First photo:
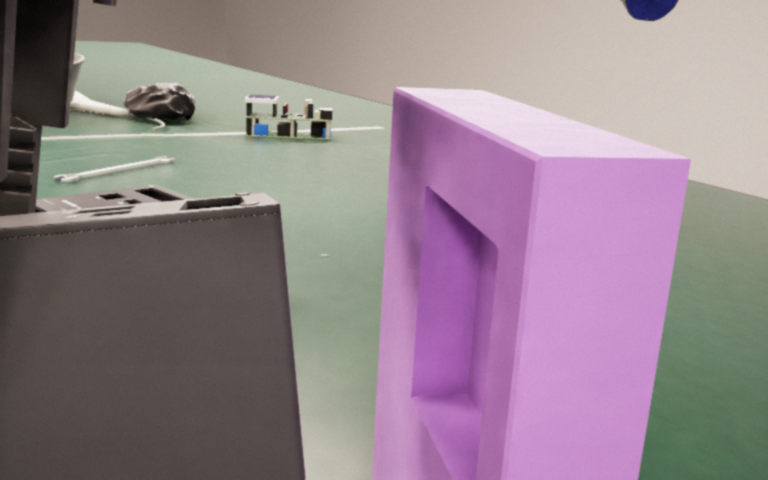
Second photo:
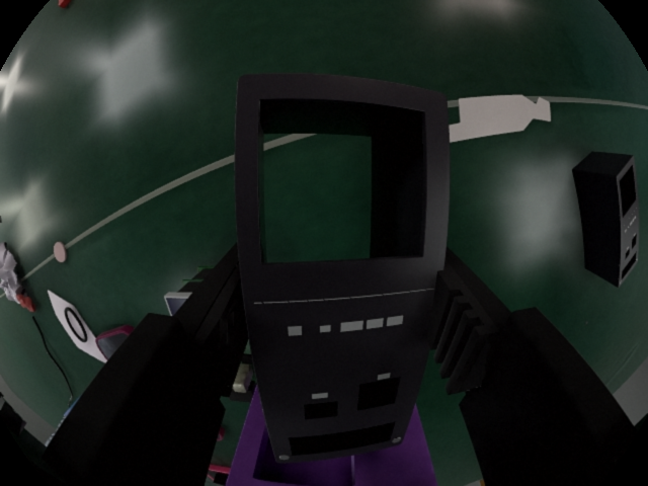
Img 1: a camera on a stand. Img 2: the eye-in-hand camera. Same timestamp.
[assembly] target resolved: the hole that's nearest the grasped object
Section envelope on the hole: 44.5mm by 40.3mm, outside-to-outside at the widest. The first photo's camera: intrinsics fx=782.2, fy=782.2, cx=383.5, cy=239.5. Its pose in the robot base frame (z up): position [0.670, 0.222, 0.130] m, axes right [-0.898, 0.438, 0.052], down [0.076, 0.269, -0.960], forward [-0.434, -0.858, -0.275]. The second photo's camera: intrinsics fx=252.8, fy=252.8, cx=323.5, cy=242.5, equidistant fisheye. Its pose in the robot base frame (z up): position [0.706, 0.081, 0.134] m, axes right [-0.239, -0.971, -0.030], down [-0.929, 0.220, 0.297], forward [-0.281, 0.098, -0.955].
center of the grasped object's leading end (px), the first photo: (284, 319)
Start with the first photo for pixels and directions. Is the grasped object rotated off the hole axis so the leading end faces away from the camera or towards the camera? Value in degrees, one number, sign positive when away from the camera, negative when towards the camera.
-1
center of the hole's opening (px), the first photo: (446, 335)
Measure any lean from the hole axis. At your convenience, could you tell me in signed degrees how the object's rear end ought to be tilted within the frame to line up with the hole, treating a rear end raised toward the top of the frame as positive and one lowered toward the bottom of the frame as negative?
+5°
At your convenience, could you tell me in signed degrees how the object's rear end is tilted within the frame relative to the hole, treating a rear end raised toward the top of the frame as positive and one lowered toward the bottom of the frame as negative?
-5°
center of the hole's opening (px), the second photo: (307, 441)
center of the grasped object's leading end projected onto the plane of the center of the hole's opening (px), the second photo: (328, 442)
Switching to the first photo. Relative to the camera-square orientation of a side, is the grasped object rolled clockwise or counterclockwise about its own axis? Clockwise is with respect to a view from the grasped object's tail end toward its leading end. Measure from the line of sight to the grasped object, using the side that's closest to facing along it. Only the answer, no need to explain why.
clockwise
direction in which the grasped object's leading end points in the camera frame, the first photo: [0.98, -0.10, 0.20]
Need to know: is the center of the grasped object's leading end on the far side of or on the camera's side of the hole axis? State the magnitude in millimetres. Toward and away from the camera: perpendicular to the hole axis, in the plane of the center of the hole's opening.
far side, 8 mm
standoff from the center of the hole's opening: 27 mm
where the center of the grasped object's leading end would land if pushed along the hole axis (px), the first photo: (432, 315)
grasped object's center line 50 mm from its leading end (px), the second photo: (330, 286)
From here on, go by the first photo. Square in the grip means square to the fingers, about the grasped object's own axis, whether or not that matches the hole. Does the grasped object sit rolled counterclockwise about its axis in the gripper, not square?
yes
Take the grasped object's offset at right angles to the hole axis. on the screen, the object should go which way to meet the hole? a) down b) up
a
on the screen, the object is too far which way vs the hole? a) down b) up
b
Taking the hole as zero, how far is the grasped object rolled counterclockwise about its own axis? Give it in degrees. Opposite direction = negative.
11
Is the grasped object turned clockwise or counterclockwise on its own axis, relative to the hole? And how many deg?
counterclockwise, 11 degrees
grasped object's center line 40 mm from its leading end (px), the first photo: (44, 348)
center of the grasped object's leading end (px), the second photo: (329, 410)
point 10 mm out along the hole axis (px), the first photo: (390, 337)
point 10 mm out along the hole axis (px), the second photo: (306, 430)
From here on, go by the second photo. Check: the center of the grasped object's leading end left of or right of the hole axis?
right
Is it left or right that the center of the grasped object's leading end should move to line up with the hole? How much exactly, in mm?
left, 9 mm
